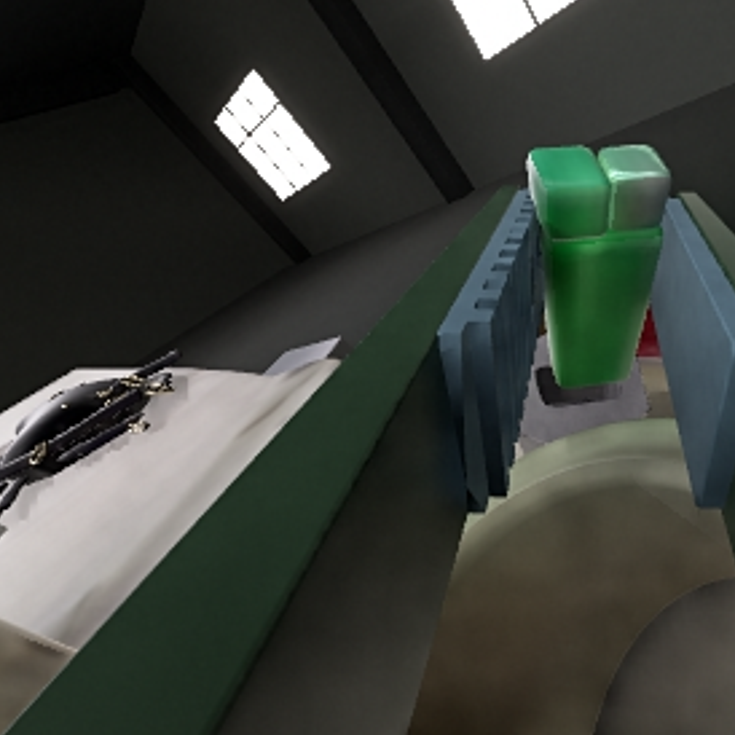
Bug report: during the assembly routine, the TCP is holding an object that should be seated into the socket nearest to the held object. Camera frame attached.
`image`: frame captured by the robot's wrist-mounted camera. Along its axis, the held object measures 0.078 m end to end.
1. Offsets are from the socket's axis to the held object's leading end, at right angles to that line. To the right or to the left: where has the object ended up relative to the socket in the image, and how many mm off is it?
To the right, 3.4 mm

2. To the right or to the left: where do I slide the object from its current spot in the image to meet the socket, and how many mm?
To the left, 3.4 mm

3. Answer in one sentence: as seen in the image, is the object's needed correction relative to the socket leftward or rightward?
Its needed correction is leftward.

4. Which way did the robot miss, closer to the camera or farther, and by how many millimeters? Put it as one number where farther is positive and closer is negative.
+2.1 mm

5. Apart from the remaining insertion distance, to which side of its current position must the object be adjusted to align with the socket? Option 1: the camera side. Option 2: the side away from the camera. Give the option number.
1
